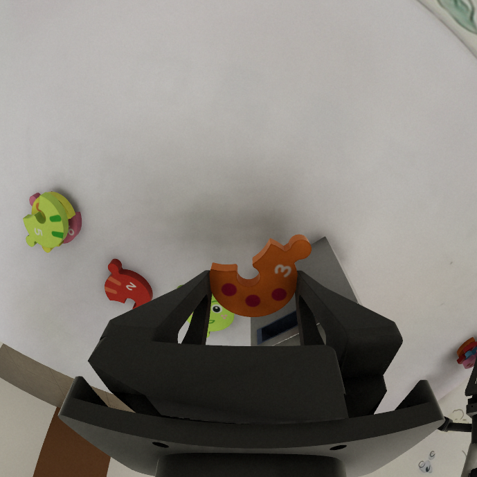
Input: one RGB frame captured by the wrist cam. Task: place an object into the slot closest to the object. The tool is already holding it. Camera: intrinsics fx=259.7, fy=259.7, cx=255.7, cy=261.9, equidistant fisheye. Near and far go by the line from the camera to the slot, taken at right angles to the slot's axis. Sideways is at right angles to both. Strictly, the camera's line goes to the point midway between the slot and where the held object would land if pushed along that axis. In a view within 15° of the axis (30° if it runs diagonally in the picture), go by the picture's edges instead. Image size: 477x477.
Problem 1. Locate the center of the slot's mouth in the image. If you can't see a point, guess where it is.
(290, 320)
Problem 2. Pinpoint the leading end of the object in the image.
(277, 306)
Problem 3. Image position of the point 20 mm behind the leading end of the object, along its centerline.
(258, 284)
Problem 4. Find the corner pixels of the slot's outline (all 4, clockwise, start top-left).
(261, 328), (320, 298), (324, 311), (262, 341)
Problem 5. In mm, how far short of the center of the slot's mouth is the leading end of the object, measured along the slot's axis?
16 mm
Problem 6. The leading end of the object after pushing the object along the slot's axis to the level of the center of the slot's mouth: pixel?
(290, 321)
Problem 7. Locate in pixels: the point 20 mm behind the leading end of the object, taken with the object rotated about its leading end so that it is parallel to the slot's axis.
(257, 286)
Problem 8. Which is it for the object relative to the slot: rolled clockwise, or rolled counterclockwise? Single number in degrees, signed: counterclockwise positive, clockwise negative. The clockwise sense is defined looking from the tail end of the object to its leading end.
3.9
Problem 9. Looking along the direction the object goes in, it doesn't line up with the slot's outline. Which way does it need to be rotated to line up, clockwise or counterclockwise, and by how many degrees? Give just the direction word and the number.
clockwise 3.9
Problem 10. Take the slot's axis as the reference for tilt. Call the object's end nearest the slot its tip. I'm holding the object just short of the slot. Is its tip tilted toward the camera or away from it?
Toward the camera.
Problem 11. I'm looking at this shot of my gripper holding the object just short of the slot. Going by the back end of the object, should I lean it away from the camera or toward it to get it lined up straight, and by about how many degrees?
Toward the camera, 5.1°
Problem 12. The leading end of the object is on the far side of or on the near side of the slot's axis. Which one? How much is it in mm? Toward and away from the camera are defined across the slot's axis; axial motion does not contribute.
0 mm
